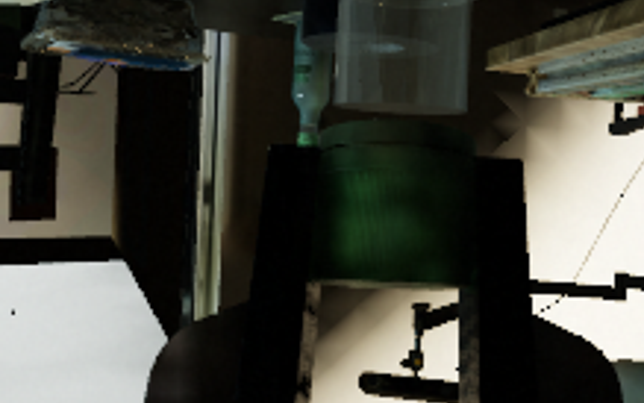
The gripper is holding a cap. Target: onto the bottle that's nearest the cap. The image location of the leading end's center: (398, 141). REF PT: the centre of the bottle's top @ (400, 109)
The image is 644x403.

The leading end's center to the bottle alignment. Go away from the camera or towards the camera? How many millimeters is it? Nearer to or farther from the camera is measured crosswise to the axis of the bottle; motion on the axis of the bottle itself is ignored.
Unclear from this view: somewhere between 23.0 mm towards and 3.0 mm away. A closer look or another angle would help.

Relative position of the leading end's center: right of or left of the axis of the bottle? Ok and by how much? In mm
0.2 mm left

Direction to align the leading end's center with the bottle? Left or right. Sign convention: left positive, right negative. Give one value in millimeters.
-0.2

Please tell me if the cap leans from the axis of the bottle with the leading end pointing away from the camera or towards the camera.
Away

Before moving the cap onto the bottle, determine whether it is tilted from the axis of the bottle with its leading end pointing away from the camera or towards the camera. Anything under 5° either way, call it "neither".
Away
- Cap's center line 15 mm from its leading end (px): (393, 235)
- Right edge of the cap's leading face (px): (476, 145)
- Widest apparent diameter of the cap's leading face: 158 px
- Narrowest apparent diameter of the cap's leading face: 42 px
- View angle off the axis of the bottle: 86°
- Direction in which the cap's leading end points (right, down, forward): [0.04, -0.97, 0.25]
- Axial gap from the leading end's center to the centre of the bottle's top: 5.0 mm
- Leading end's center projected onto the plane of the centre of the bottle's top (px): (399, 109)
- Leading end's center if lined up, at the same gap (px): (399, 141)
